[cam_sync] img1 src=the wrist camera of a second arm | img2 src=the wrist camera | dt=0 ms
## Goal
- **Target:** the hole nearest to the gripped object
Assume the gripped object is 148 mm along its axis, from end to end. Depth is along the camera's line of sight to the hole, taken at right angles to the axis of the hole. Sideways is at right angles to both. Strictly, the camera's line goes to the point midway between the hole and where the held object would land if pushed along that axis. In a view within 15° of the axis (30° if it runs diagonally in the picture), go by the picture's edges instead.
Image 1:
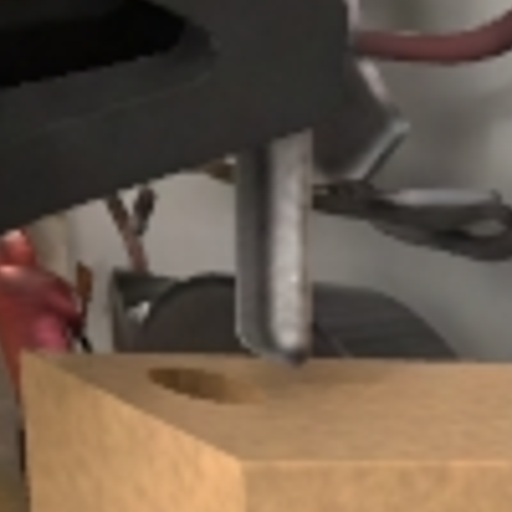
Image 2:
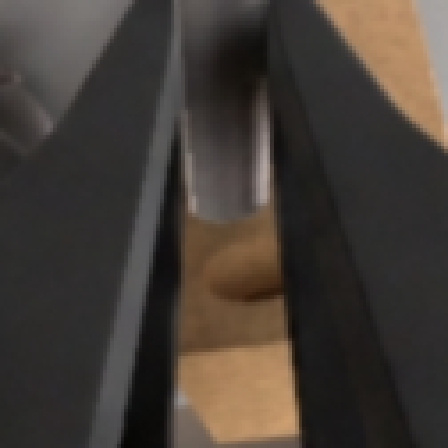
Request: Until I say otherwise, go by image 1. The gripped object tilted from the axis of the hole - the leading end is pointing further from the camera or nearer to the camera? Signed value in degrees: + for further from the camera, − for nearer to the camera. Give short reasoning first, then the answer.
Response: If it were straight, the gripped object would be seen about 77° from end-on
It's seen about 64° from end-on
Its tail end leans 77 - 64 = 13° nearer to the camera, so its leading end points further from the camera
Answer: +13
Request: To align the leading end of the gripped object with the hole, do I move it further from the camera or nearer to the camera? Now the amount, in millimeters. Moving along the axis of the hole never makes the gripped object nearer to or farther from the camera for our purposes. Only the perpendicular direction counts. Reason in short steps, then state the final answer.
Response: Image 1: leading end at (272, 356), hole at (206, 385)
Image 2: leading end at (226, 210), hole at (256, 270)
Let g be the gap along the axis, d the offset away from image 1's camera, and s the offset to the right in image 1
s ≈ 6.3 mm
In image 1 it looks 4.3 mm out along the axis: 0.97 g + 0.24 d = 4.3
In image 2 it looks -0.7 mm across the axis (right is positive): -0.72 d + 0.7 s = -0.7
Solving: g = 2.7 mm, d = 7.1 mm
Answer: 7.1 mm nearer
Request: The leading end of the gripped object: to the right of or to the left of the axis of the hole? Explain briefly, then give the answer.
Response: Leading end at (272, 356), hole at (206, 385)
Gap along the axis ≈ 2.7 mm
Pushed straight in, it lands at (273, 379)
Its miss has a component of 67.8 px to the right
Scale that way ≈ 10.72 px/mm
Offset = 67.8 / 10.72 = 6.3 mm
Answer: Right
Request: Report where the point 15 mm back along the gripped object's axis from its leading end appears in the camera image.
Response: (272, 237)
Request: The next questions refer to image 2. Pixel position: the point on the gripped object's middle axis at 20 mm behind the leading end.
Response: (223, 133)
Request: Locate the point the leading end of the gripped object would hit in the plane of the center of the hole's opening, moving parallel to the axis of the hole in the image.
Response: (230, 220)
